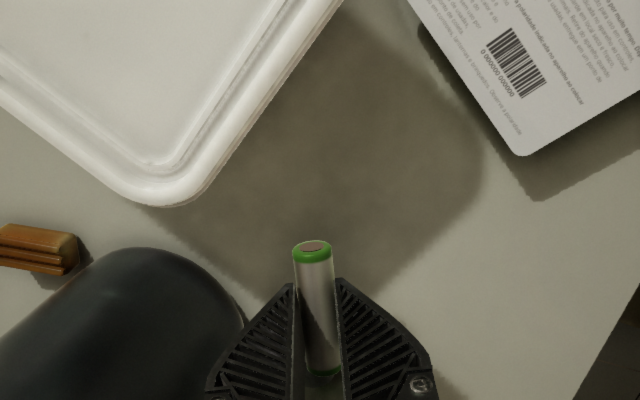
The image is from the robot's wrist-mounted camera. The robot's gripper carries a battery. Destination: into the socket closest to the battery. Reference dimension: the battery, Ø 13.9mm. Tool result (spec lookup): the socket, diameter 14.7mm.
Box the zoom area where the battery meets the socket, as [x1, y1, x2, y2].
[250, 240, 410, 400]
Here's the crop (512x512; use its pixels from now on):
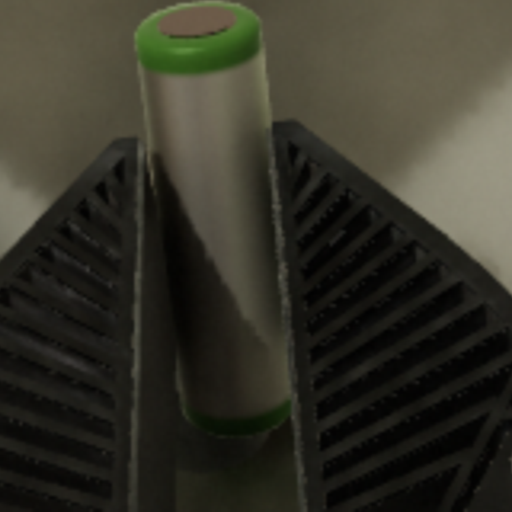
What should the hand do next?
Tilt the battery's back end 7° toward the viewer, pivoting on its leading end. Move the battery 4.2 mm to the left and 0.8 mm toward the viewer. Then guide it straight in.
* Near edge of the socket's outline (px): (211, 472)
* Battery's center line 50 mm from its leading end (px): (196, 22)
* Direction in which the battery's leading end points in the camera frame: [0.10, 0.95, 0.28]
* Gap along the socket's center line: 0.8 mm
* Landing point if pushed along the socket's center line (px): (242, 417)
